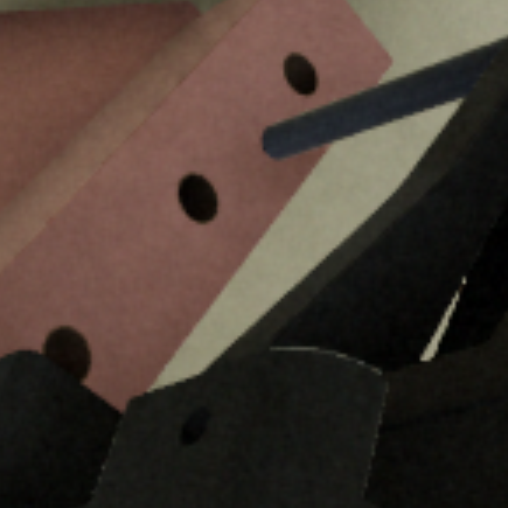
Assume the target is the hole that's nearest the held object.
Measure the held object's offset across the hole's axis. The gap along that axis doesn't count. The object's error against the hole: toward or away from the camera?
Toward

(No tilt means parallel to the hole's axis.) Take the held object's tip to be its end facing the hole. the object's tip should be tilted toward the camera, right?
yes

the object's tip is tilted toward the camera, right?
no

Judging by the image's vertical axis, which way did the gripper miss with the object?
Up

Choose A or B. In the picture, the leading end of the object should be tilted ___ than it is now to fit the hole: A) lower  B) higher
A
